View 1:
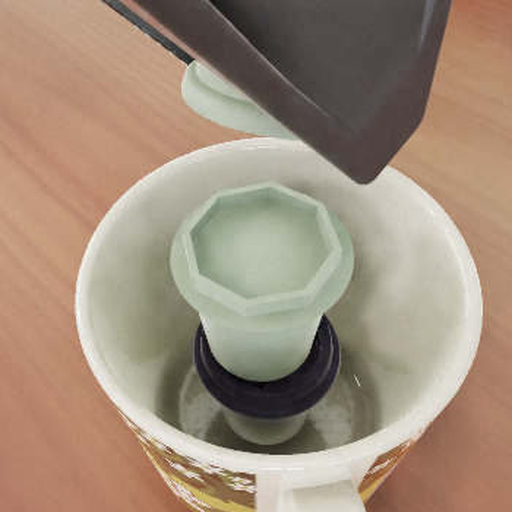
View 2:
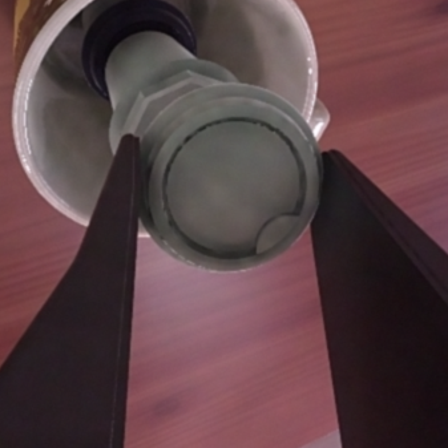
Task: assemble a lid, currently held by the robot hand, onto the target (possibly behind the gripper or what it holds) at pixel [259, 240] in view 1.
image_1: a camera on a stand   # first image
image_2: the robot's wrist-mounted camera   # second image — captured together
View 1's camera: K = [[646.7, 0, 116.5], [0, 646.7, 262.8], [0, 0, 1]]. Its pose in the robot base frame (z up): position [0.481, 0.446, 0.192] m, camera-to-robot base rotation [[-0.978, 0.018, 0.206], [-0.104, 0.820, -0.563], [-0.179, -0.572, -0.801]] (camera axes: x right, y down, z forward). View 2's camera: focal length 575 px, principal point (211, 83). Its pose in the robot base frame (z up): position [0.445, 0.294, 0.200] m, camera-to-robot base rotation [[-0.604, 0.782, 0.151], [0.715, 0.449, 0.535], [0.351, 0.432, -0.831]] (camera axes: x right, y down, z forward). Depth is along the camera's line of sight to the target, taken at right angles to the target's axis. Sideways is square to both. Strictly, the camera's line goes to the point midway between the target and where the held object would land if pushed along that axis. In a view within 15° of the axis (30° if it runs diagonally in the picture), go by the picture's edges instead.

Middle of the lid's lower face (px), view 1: (293, 94)
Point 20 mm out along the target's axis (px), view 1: (259, 169)
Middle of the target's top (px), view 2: (187, 134)
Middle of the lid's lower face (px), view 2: (228, 177)
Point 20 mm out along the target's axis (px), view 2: (217, 183)
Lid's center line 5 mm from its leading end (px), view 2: (233, 185)
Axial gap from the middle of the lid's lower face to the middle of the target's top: 30 mm
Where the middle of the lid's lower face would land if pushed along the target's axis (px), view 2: (180, 104)
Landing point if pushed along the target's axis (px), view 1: (287, 211)
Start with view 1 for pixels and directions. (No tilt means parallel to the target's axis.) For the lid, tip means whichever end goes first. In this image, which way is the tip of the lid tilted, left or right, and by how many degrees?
Left, 6 degrees
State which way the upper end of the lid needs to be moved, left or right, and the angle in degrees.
Left, 6 degrees
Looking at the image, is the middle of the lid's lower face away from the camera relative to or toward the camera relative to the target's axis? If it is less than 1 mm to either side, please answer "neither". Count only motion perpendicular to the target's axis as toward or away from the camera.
Away
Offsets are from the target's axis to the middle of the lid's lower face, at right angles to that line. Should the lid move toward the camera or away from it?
toward
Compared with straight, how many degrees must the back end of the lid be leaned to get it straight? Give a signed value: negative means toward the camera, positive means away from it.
-21°
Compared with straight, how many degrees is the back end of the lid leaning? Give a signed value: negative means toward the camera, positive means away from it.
+21°
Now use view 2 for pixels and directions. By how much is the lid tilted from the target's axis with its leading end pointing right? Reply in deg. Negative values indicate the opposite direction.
1
